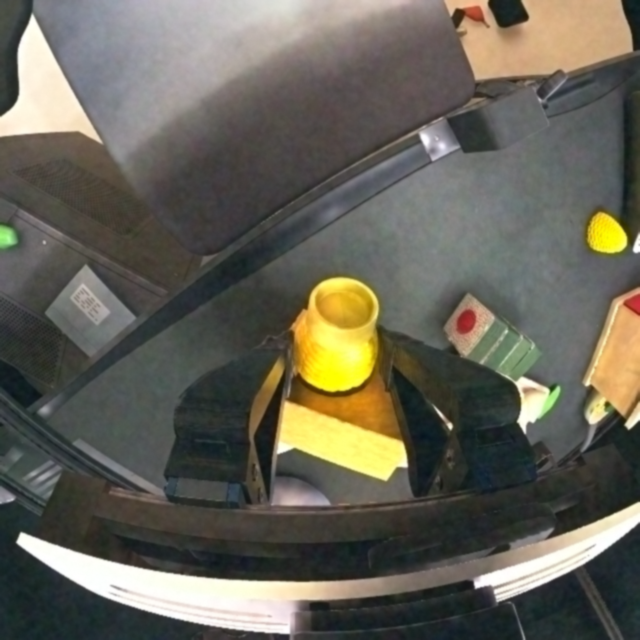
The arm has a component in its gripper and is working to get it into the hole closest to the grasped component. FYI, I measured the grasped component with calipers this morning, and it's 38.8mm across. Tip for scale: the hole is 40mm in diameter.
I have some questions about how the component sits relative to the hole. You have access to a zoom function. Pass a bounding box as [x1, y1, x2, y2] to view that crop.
[240, 230, 430, 420]
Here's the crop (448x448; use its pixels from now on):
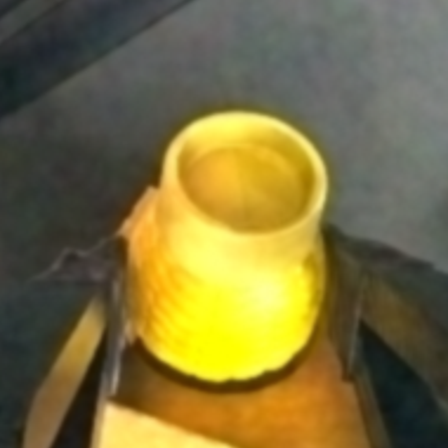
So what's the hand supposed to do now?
Swing the component's back end 11 degrees to the far side, pivoting on its leading end. Move the component 0.5 mm right. Then guide it straight in.
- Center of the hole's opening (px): [220, 312]
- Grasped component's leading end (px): [220, 295]
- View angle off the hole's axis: 40 degrees
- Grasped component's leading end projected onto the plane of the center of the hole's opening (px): [217, 312]
